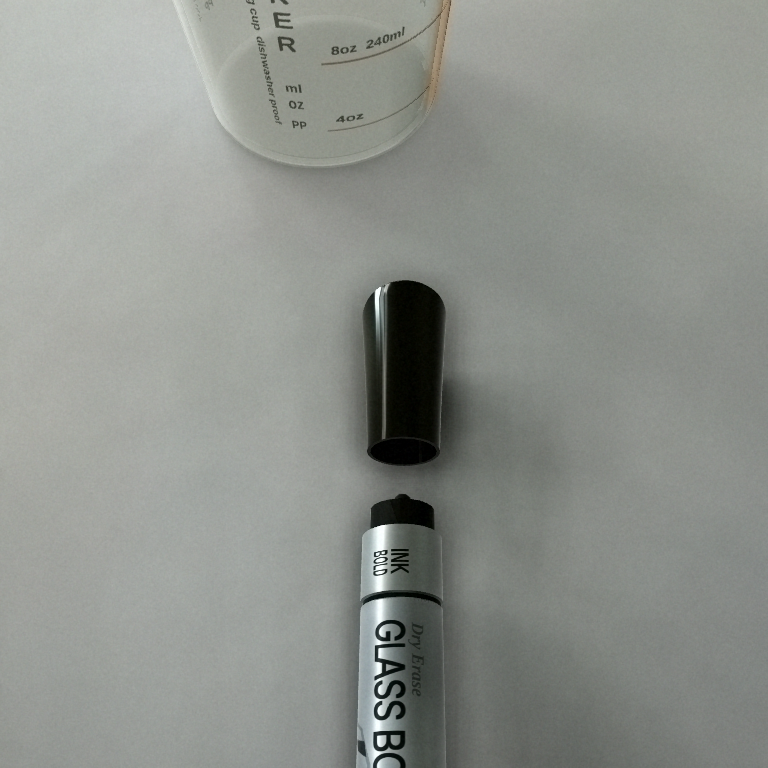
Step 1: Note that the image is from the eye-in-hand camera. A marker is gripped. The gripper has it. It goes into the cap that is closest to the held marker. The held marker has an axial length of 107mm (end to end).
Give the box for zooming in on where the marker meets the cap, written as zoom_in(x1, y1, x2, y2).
zoom_in(290, 380, 640, 730)
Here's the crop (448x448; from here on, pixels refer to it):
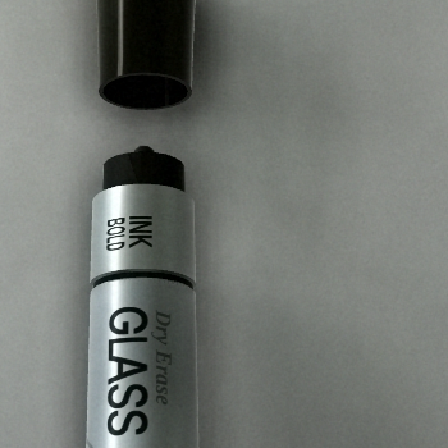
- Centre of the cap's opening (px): (145, 92)
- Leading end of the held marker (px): (143, 146)
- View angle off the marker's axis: 66°
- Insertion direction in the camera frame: [0.01, -0.89, 0.46]
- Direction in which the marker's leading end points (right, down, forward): [0.01, -0.86, 0.52]
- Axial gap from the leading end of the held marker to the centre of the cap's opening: 12 mm
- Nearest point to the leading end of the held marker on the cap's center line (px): (144, 155)
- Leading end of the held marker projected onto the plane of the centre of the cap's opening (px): (144, 80)
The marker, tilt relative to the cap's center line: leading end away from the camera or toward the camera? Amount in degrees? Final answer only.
3° away
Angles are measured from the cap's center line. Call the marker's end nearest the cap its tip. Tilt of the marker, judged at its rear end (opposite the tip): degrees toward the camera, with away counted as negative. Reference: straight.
3°
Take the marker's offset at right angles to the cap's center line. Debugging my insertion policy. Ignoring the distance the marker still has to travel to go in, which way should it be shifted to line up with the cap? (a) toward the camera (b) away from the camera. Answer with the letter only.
b
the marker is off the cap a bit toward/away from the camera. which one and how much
toward, 5 mm
